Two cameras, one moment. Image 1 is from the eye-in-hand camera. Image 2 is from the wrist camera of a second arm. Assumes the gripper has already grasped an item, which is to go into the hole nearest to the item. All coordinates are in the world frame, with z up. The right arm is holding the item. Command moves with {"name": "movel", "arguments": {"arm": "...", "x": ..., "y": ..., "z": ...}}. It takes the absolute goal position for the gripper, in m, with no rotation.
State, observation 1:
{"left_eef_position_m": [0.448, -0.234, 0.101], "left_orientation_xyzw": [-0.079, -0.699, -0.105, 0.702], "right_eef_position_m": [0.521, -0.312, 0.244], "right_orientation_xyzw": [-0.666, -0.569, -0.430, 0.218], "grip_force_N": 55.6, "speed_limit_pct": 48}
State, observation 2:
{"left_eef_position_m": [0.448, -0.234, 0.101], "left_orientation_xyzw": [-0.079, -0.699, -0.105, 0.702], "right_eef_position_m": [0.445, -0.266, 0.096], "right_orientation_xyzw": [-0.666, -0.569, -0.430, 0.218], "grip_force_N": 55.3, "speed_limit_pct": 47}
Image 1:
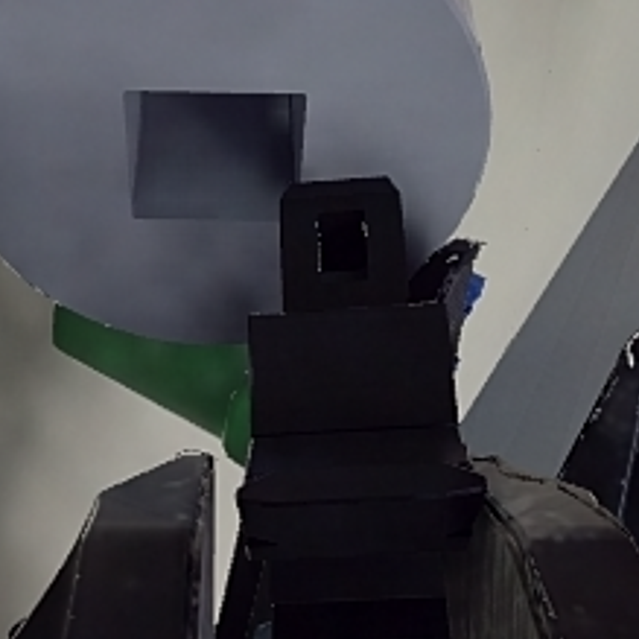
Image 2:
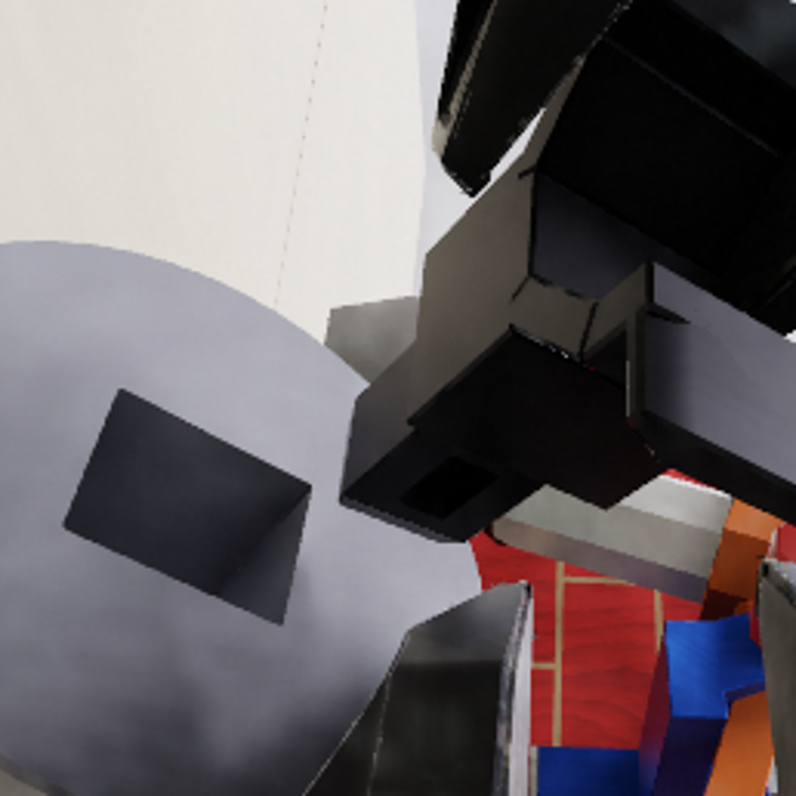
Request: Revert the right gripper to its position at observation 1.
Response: {"name": "movel", "arguments": {"arm": "right", "x": 0.521, "y": -0.312, "z": 0.244}}
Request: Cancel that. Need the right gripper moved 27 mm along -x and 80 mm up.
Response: {"name": "movel", "arguments": {"arm": "right", "x": 0.418, "y": -0.266, "z": 0.176}}
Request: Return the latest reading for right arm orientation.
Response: [-0.666, -0.569, -0.430, 0.218]
